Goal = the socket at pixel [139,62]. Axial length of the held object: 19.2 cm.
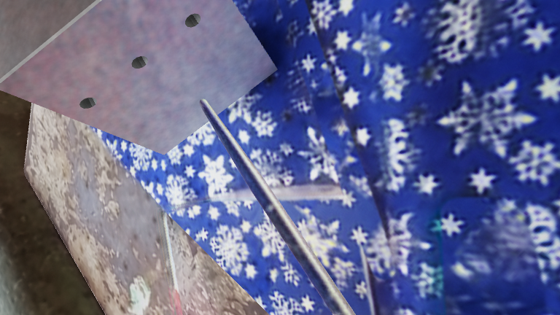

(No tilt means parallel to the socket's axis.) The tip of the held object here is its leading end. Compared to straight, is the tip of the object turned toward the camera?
Yes
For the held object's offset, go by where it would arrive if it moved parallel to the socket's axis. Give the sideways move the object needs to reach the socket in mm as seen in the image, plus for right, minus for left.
-9.9 mm
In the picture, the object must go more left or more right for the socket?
More left
